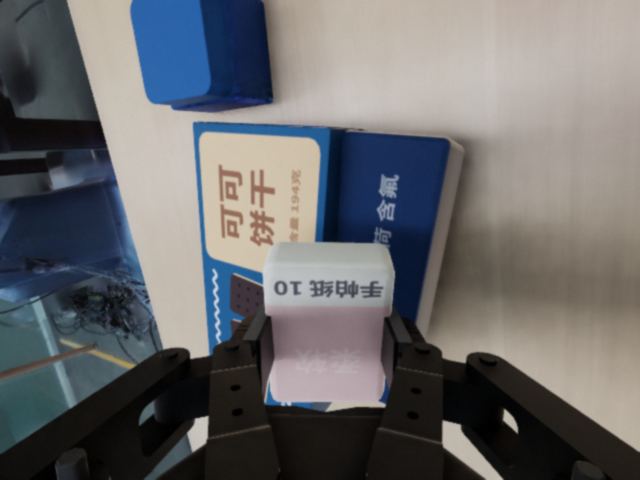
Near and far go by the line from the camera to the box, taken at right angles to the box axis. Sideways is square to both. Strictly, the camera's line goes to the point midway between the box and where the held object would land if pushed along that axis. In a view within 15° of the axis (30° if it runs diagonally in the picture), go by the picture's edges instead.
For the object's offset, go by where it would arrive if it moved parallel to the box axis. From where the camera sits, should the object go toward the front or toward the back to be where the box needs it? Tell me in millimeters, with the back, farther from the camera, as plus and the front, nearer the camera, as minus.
-7 mm
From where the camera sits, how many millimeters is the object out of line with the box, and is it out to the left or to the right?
8 mm, to the left
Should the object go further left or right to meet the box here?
right
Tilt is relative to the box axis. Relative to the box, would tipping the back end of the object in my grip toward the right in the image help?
No
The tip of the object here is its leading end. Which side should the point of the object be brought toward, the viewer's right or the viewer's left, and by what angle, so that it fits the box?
The viewer's right, 26°
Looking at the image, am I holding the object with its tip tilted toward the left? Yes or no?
Yes
